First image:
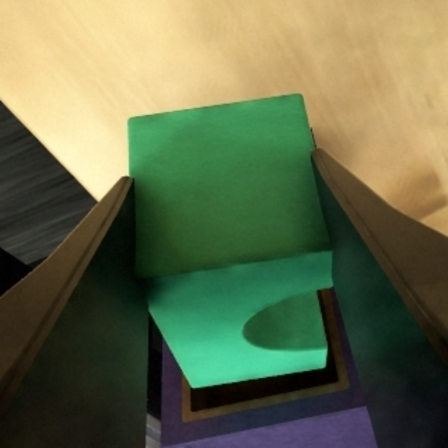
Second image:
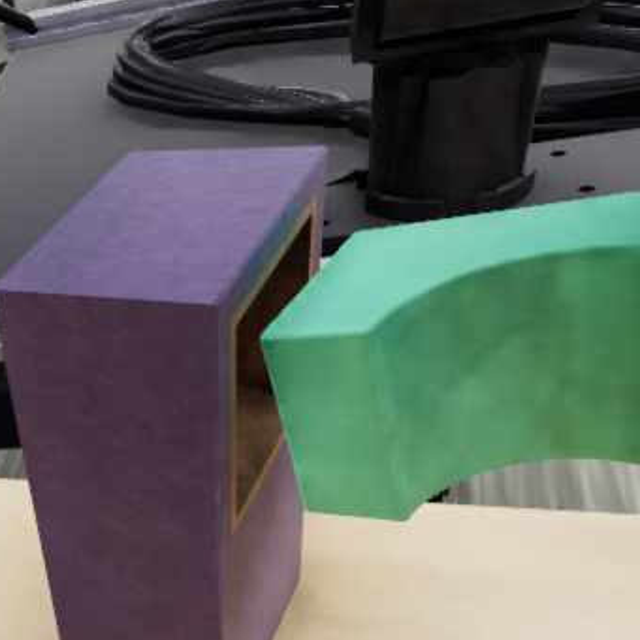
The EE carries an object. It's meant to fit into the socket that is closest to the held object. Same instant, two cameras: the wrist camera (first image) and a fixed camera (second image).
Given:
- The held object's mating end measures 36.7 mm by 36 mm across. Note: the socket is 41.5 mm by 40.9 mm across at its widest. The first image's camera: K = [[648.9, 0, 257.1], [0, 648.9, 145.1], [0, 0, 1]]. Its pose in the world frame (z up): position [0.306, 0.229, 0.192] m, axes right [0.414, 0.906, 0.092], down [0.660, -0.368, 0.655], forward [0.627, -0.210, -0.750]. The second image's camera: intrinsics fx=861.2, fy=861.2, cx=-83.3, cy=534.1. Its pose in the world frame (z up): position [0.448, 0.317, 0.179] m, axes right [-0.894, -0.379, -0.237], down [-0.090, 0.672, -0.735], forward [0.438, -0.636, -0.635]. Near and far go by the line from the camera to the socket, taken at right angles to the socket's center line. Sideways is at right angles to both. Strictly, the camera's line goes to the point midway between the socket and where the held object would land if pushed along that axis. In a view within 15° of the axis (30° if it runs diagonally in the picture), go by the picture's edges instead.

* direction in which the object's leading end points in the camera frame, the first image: [0.06, 0.56, 0.82]
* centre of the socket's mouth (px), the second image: (273, 367)
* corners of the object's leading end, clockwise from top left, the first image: (182, 265), (302, 247), (326, 368), (191, 389)
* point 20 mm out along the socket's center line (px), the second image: (393, 379)
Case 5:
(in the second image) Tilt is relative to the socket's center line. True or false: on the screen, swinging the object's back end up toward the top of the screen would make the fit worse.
True
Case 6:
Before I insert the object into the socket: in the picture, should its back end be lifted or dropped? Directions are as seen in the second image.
Dropped
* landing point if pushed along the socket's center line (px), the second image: (273, 366)
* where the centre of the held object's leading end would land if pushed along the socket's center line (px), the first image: (258, 332)
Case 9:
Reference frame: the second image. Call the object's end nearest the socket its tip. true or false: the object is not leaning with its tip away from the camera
false
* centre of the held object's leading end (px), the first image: (250, 314)
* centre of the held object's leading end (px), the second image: (328, 372)
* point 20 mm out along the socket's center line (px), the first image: (240, 293)
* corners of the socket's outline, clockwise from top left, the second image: (312, 211), (301, 397), (236, 519), (236, 326)
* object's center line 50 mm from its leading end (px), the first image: (235, 235)
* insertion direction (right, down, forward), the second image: [-0.81, -0.21, 0.55]
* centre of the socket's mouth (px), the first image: (257, 331)
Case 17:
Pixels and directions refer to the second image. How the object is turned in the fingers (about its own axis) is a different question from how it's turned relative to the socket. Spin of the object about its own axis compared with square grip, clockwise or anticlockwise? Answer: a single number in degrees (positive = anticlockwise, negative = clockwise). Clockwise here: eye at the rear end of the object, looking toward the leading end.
+0.4
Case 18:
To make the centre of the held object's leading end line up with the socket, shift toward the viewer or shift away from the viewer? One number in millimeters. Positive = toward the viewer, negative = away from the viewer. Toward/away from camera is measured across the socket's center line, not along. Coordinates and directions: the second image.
-0.4
